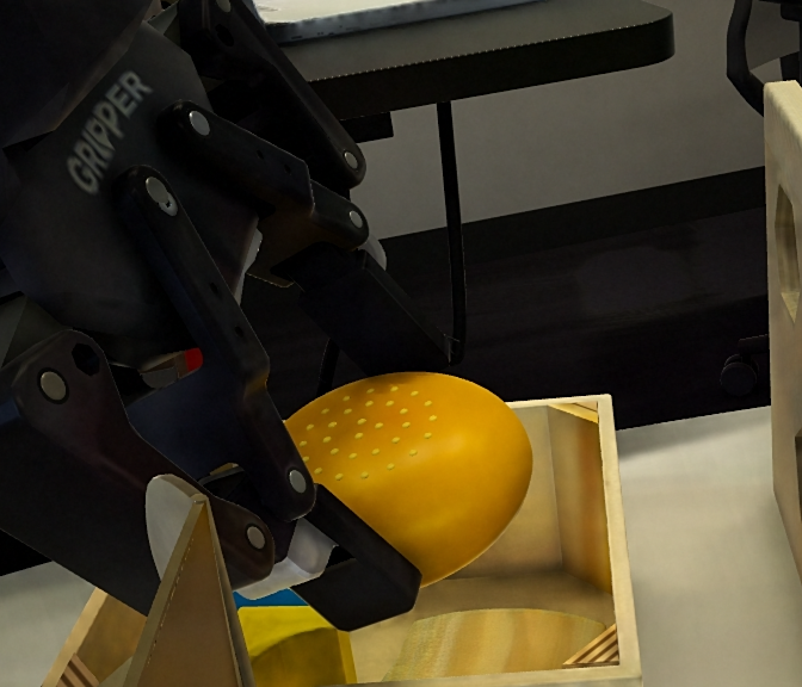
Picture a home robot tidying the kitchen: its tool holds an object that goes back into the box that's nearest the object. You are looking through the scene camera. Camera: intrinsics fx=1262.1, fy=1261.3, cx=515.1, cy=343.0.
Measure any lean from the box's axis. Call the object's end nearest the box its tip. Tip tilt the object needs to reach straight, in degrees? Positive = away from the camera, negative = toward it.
-10°
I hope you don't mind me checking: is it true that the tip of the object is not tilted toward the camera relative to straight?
Yes
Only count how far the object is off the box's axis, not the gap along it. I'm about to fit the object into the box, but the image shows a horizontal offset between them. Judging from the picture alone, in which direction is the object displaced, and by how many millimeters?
Right, 7 mm.
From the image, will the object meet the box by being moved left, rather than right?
Yes
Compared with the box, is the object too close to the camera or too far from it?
Too close
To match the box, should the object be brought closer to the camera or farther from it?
Farther
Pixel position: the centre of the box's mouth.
(366, 527)
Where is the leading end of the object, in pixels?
(390, 495)
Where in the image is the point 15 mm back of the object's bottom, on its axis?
(374, 448)
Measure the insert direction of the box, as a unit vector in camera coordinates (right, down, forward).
[0.10, 0.91, 0.40]
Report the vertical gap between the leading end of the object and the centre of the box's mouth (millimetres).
16
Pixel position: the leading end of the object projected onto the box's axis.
(357, 473)
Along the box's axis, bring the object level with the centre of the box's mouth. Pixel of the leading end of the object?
(399, 552)
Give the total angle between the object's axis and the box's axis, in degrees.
13
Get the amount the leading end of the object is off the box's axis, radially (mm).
16
